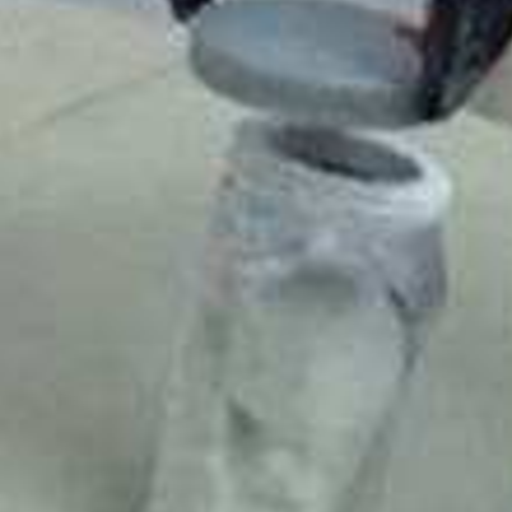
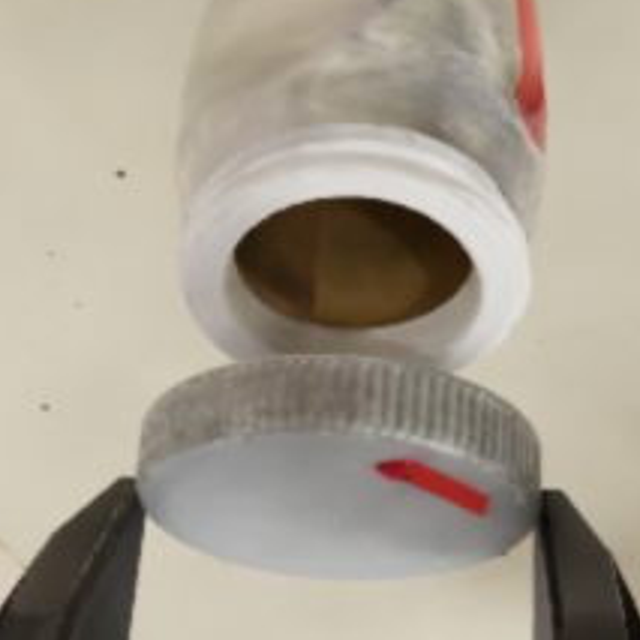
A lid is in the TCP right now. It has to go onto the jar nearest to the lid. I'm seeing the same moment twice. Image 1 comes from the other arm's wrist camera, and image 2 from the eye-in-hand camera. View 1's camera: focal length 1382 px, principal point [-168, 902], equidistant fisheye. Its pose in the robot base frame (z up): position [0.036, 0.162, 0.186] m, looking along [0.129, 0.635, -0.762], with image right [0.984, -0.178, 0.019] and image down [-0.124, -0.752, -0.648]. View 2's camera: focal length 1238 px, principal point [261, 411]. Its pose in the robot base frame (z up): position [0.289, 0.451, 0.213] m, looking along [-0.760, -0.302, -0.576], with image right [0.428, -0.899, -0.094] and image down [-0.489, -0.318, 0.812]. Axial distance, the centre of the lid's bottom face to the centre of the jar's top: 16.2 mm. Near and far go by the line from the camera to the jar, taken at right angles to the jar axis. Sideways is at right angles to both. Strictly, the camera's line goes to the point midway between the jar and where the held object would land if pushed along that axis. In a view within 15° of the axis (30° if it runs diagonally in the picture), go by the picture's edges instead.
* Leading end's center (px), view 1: [323, 77]
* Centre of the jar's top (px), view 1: [341, 150]
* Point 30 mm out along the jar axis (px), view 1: [369, 9]
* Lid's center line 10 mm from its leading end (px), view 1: [327, 29]
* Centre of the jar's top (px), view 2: [348, 296]
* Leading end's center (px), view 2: [338, 450]
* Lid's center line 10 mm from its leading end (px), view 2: [334, 523]
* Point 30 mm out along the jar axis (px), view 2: [334, 495]
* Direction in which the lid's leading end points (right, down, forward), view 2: [0.08, -0.89, 0.45]
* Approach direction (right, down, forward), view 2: [0.09, -0.81, 0.58]
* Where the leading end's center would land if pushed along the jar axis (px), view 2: [345, 351]
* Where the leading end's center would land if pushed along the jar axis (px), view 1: [308, 155]

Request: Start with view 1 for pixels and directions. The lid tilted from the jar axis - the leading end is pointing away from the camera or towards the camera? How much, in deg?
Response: 8 degrees away

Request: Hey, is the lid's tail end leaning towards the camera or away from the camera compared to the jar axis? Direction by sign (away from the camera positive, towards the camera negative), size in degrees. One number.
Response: -8

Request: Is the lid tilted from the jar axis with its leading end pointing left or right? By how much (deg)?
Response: 4 degrees right

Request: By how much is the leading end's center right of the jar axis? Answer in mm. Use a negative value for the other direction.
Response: -6.1

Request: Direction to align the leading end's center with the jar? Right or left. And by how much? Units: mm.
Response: 6.1 mm right

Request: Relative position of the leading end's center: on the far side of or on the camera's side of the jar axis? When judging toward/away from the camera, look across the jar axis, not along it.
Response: Camera's side

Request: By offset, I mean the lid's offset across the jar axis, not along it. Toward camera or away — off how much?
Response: 9.6 mm toward the camera.
